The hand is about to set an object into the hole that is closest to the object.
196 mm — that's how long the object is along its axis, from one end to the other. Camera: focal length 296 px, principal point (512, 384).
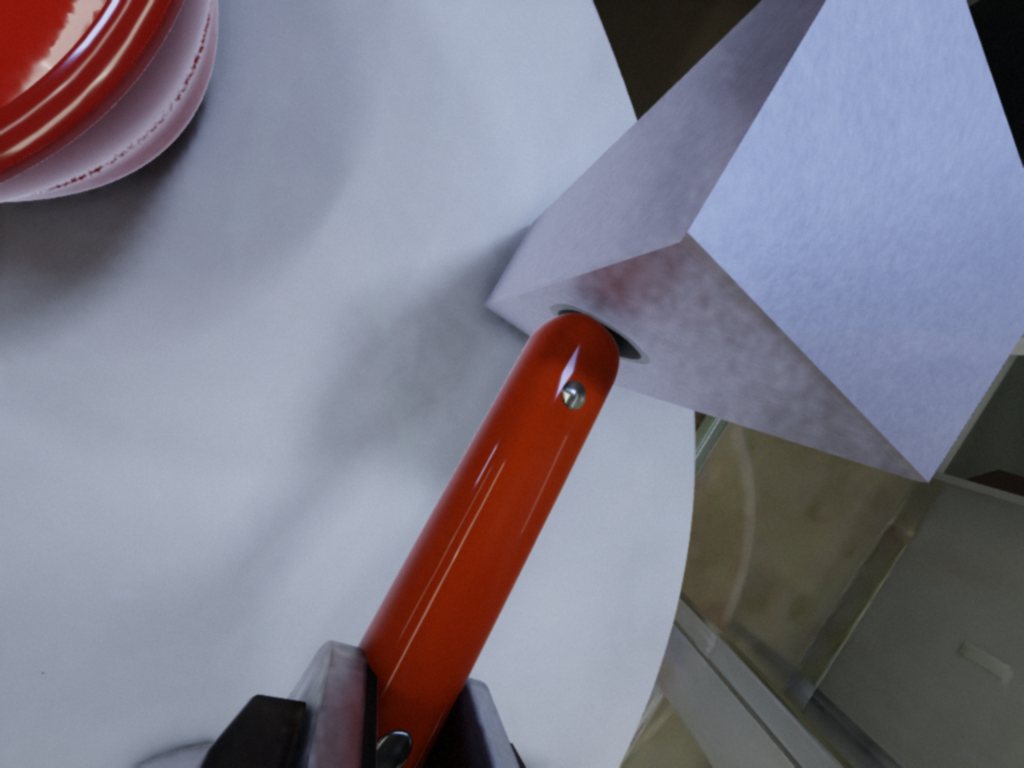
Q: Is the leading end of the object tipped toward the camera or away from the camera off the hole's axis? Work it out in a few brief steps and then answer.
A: If it were straight, the object would be seen about 74° from end-on
It's seen about 58° from end-on
Its tail end leans 74 - 58 = 16° toward the camera, so its leading end points away from the camera
Answer: away
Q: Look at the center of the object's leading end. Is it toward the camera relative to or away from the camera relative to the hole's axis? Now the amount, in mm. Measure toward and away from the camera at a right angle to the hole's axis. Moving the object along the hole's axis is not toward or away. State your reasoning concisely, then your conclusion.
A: Leading end at (590, 325), hole at (598, 335)
Gap along the axis ≈ 3.3 mm
Pushed straight in, it lands at (598, 310)
Its miss has a component of 21.6 px toward the camera
Scale that way ≈ 1.31 px/mm
Offset = 21.6 / 1.31 = 16.5 mm
Answer: toward, 16.5 mm
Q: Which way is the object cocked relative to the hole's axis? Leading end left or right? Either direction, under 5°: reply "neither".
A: neither
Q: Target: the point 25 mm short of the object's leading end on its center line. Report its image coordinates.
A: (530, 435)
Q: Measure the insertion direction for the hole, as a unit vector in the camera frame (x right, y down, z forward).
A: [0.51, -0.86, -0.02]
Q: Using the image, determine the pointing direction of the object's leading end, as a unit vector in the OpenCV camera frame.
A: [0.49, -0.83, 0.27]
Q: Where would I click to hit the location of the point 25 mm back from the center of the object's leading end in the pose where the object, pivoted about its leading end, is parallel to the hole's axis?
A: (526, 432)
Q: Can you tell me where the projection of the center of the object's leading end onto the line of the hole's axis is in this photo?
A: (591, 346)
